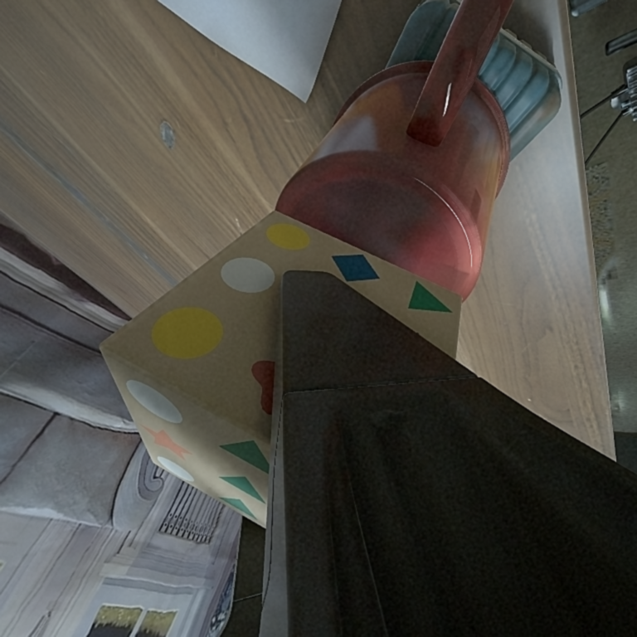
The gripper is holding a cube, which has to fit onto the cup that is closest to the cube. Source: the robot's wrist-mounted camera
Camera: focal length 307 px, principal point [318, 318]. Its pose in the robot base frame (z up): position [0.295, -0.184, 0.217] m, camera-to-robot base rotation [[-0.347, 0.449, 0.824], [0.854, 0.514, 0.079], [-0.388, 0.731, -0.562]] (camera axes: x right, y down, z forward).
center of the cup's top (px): [364, 262]
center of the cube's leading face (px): [336, 318]
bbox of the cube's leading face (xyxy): [255, 207, 464, 397]
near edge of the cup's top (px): [411, 165]
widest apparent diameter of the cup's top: 215 px
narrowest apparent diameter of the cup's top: 167 px
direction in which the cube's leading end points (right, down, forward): [0.38, -0.61, 0.69]
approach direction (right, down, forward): [0.39, -0.73, 0.56]
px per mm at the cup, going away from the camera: 1.9
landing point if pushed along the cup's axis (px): [363, 263]
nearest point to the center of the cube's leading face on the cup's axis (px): [337, 318]
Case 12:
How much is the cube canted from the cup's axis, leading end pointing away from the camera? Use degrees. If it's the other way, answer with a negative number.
10
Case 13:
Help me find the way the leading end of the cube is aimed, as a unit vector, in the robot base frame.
[0.16, 0.07, -0.99]
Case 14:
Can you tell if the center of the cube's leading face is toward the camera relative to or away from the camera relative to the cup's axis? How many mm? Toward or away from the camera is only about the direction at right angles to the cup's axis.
0 mm
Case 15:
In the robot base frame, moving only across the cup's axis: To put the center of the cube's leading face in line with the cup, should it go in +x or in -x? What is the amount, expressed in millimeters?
1 mm -x
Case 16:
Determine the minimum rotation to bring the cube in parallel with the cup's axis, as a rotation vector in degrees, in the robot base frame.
[-4, 9, 0]
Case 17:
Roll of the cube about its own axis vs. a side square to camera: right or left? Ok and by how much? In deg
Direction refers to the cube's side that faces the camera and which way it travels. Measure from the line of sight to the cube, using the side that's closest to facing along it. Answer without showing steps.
4° left
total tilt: 10°
